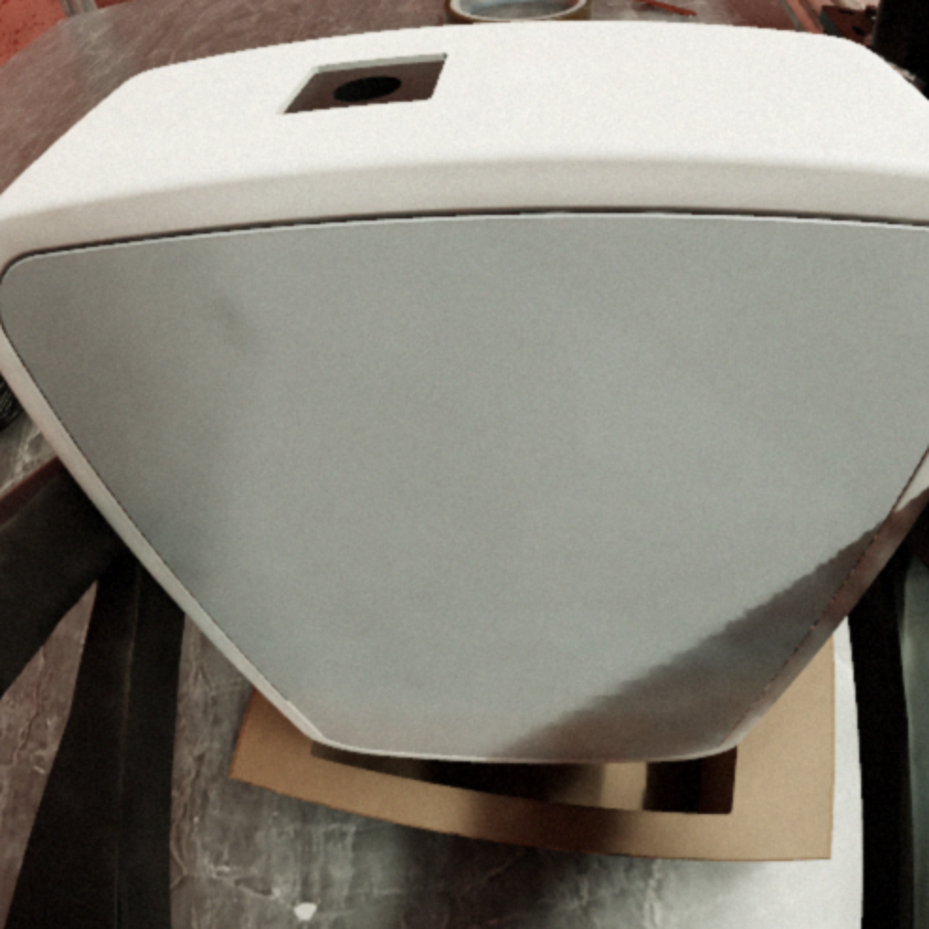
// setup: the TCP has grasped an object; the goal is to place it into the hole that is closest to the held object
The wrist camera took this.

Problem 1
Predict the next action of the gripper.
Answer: Tilt the object's back end 6 deg toward the bottom of the picture, pivoting on its leading end. Roll it 7 deg clockwise, as seen from its back end. Move the object 2.6 mm toward the bottom of the picture. Then guide it straight in.
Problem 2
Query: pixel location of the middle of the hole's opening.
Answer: (527, 721)
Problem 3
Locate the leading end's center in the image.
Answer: (523, 704)
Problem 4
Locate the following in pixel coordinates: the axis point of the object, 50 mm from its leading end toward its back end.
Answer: (509, 559)
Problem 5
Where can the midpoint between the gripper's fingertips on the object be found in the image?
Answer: (503, 451)
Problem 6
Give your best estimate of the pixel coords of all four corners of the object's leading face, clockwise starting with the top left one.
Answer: (359, 639), (692, 643), (702, 760), (341, 752)
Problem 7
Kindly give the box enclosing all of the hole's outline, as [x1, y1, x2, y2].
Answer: [307, 617, 741, 814]
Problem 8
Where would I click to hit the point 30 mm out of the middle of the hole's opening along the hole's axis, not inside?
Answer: (522, 681)
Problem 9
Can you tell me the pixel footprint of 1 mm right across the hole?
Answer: 5.8
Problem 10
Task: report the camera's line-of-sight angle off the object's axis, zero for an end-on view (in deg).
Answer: 18 deg
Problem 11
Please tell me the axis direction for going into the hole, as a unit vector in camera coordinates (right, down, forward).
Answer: [0.07, 0.62, 0.78]
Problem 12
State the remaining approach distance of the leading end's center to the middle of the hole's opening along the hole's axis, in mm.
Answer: Can't tell exactly when looking along the axis: about 0 to 7 mm. A look from the side would help.
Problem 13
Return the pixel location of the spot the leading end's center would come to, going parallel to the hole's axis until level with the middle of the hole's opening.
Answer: (523, 707)
